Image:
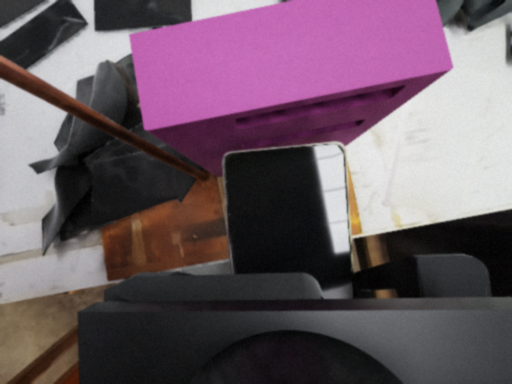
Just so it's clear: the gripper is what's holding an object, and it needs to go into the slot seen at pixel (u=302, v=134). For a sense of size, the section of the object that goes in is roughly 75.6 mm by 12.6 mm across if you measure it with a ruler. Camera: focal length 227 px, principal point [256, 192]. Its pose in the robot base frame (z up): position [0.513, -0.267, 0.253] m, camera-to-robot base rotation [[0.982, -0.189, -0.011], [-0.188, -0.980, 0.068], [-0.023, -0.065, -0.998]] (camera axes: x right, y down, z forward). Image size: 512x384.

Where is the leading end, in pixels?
[280, 147]
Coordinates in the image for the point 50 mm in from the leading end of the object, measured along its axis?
[286, 226]
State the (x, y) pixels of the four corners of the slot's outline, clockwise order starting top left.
[241, 143], [367, 118], [357, 126], [243, 149]
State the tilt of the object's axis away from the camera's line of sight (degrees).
81°
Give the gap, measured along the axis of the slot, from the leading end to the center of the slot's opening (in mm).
6 mm
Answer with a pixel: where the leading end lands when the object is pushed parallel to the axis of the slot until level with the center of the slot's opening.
[278, 138]
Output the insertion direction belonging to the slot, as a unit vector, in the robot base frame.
[0.00, 1.00, 0.00]
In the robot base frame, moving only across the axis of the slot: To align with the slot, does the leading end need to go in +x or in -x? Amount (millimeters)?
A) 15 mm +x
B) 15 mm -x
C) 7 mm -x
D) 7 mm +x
A
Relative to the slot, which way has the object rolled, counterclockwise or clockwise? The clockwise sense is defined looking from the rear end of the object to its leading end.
counterclockwise
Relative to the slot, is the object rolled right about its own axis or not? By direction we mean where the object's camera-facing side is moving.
no
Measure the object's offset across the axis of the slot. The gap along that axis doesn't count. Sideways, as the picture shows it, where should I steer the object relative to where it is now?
Further right
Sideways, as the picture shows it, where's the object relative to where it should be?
Too far left
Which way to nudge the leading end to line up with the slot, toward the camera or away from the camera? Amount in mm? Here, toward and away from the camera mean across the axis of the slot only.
Unclear from this view: probably between 1 mm toward and 9 mm away. I'd look again from closer, or from another side.
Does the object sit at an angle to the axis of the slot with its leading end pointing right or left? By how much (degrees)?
right, 7°
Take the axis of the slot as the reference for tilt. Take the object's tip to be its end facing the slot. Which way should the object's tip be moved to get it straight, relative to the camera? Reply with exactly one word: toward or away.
away
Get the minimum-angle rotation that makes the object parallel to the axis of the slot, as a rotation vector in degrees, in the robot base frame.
[-6, 0, 6]
